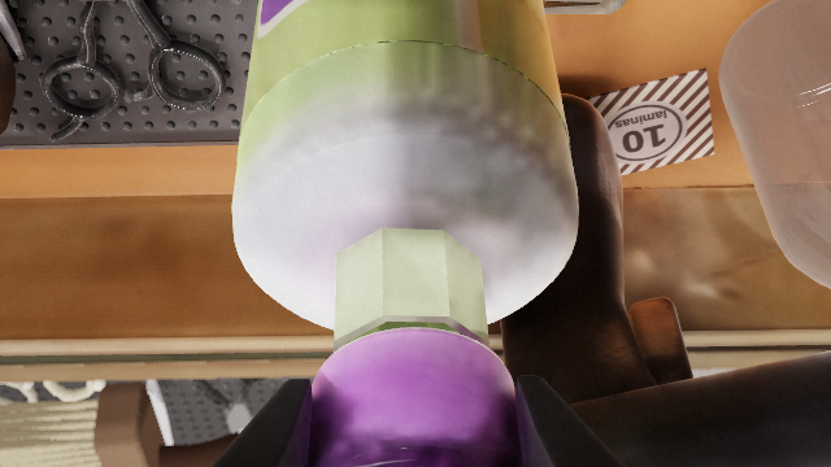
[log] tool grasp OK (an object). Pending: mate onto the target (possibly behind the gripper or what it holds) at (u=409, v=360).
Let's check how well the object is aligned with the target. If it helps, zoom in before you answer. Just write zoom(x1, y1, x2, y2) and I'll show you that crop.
zoom(240, 117, 590, 467)
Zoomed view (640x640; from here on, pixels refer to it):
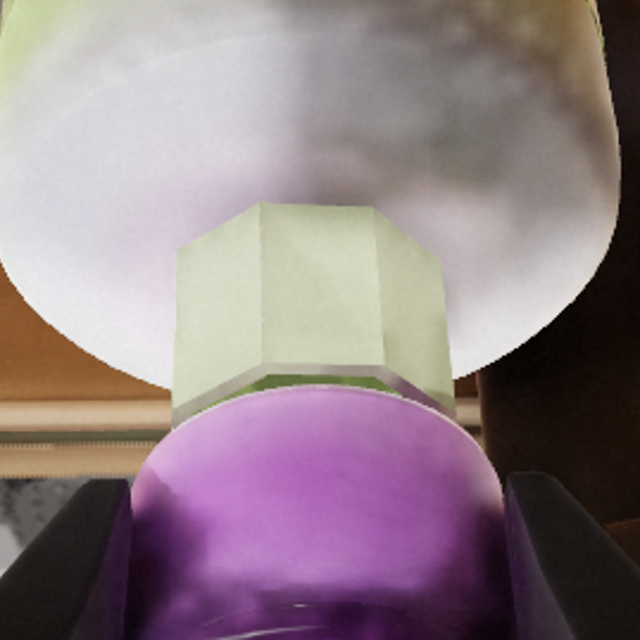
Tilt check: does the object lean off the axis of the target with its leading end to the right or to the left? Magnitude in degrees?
Left, 0.2°
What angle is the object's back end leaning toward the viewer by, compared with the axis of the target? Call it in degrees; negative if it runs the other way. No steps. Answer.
7.1
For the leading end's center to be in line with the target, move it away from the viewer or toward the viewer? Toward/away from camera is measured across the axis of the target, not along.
Toward
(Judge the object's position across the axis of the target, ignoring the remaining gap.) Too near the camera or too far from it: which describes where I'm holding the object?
Too far from it.
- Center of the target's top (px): x=310, y=444
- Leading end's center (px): x=315, y=501
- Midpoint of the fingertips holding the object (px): x=319, y=541
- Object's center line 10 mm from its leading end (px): x=319, y=616
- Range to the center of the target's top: 12.7 cm
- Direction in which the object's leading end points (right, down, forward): [-0.03, -0.68, 0.74]
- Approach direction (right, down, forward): [-0.03, -0.76, 0.65]
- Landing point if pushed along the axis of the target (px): x=314, y=455
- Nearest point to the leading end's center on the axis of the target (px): x=311, y=490
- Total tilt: 7.1°
